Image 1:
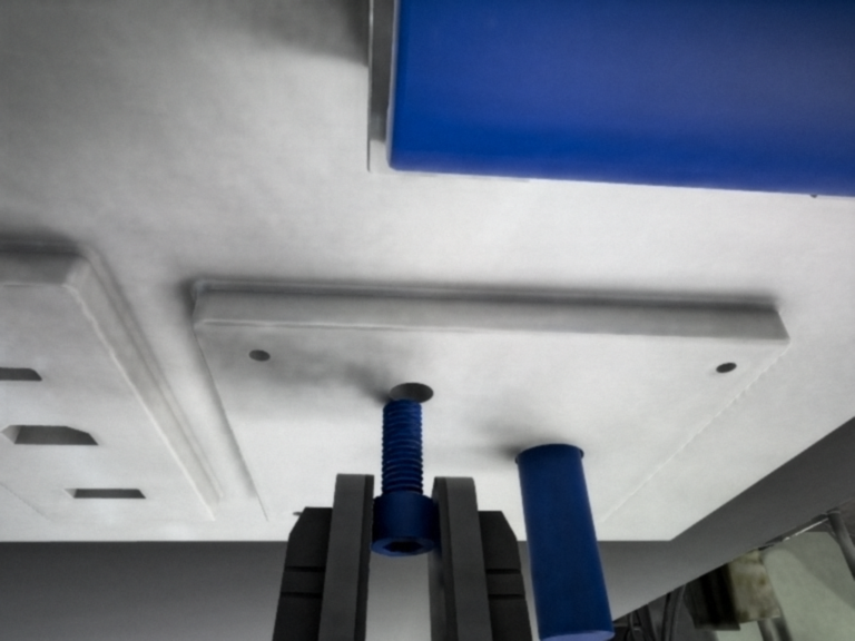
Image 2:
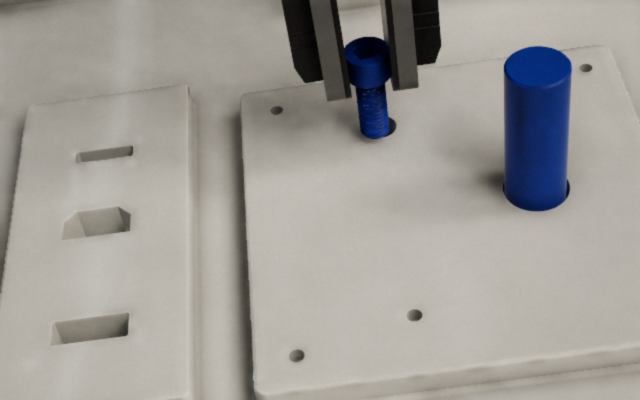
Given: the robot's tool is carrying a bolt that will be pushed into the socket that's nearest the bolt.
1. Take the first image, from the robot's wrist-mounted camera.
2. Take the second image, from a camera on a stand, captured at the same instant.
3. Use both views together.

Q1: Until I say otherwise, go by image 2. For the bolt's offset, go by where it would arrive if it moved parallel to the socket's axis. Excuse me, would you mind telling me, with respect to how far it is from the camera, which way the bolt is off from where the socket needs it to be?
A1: Too near the camera
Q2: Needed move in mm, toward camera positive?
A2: -3.1 mm
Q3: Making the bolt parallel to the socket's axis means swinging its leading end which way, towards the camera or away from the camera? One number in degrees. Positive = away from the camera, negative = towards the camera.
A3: 1
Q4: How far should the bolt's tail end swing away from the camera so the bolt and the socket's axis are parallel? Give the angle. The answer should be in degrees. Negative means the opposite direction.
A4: -1
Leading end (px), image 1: (402, 407)
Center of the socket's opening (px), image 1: (411, 394)
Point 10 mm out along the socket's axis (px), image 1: (411, 439)
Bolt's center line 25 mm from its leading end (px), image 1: (402, 529)
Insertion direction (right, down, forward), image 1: [-0.03, -0.81, 0.59]
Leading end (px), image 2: (375, 130)
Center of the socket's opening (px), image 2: (380, 126)
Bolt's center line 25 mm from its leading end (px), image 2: (367, 60)
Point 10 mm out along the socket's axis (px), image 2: (377, 99)
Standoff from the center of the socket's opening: 1.6 mm
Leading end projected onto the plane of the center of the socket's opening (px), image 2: (375, 134)
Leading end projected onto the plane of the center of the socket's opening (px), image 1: (402, 401)
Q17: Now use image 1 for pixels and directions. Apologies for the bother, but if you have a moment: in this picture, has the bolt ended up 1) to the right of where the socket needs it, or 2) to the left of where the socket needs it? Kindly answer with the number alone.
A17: 2
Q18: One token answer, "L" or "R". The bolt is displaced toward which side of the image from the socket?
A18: L
